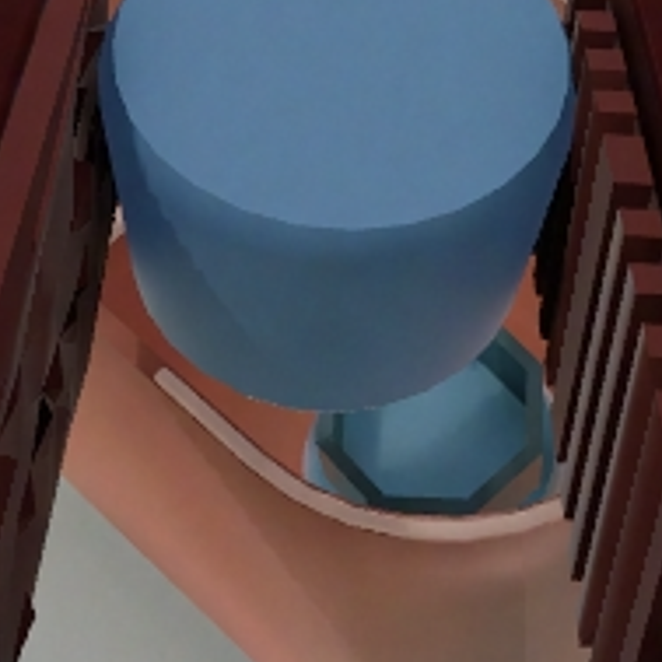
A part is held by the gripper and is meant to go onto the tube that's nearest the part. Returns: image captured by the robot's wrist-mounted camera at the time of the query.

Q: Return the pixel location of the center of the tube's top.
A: (430, 403)

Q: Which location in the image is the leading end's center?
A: (326, 255)

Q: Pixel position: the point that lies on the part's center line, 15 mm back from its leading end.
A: (337, 112)

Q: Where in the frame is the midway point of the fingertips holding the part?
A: (337, 88)

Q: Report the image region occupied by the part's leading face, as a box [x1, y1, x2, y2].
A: [137, 111, 513, 422]

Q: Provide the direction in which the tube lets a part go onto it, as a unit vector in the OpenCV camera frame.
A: [0.07, 0.54, 0.84]

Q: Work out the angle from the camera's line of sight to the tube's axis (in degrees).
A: 23 degrees

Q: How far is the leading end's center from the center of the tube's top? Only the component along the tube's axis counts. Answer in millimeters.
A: 33.3 mm

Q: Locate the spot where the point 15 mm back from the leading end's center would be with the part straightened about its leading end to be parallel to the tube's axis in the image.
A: (302, 134)

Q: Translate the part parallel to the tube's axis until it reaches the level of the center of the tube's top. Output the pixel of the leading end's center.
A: (364, 440)

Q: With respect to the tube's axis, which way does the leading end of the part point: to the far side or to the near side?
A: Near side

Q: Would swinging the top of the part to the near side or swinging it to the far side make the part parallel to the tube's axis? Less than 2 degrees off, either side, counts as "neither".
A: Near side

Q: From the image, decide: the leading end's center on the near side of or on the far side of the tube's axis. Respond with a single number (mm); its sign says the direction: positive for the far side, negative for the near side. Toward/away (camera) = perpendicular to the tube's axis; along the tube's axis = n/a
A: -2.4

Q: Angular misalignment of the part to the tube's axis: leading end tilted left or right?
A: Left

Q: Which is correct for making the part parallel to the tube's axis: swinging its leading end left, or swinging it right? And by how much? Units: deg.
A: Right, 9 degrees

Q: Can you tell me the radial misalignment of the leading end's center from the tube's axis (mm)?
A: 6.6 mm
